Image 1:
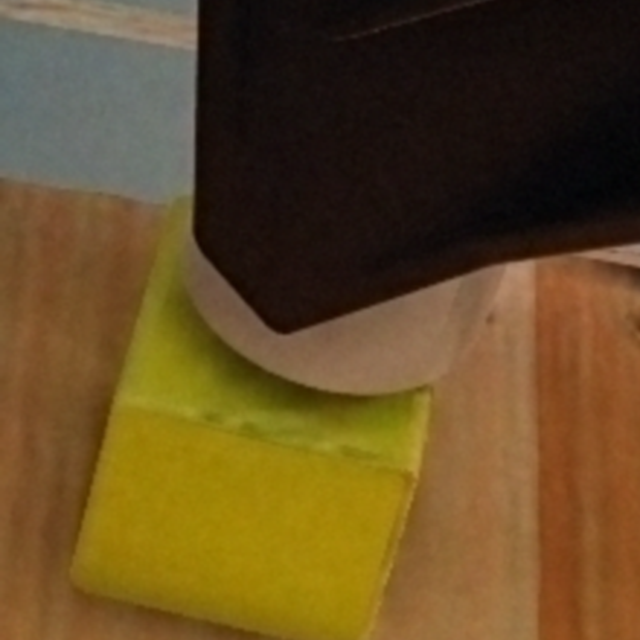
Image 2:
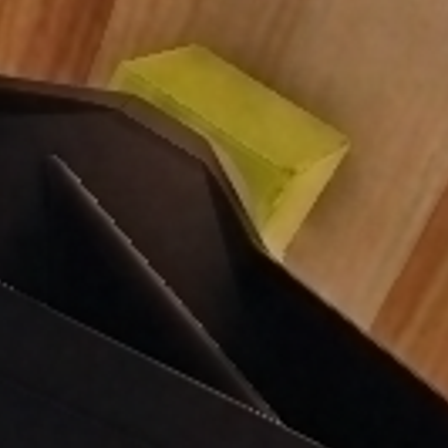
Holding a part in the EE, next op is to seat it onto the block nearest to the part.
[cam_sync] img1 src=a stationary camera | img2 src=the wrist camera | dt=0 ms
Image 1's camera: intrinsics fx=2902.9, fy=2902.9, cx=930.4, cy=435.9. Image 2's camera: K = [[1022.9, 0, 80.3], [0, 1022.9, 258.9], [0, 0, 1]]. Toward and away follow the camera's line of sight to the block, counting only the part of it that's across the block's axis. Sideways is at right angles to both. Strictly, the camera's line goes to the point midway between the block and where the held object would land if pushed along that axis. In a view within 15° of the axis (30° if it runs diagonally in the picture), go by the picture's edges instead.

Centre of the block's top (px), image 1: [296, 325]
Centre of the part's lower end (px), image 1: [333, 285]
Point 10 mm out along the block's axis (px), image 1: [317, 252]
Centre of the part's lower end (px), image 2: [152, 221]
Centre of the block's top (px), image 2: [154, 206]
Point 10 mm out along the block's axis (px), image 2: [122, 223]
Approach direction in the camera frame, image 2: [0.47, -0.26, 0.84]
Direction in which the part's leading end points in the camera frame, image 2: [0.45, -0.27, 0.85]
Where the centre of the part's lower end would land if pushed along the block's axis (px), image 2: [170, 211]
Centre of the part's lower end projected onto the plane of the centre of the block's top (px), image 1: [320, 327]
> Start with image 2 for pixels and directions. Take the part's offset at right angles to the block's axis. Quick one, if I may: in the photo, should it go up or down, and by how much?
Up, 1.7 mm
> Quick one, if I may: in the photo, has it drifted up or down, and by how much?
Down, 1.7 mm
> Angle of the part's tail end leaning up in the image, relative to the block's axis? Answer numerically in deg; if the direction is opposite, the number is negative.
-1
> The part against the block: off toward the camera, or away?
toward the camera
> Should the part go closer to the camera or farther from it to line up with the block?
Farther
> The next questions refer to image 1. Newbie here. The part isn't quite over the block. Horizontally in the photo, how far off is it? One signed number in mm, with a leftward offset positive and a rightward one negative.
-2.3 mm
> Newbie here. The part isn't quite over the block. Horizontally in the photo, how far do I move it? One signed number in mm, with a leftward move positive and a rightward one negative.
+2.3 mm
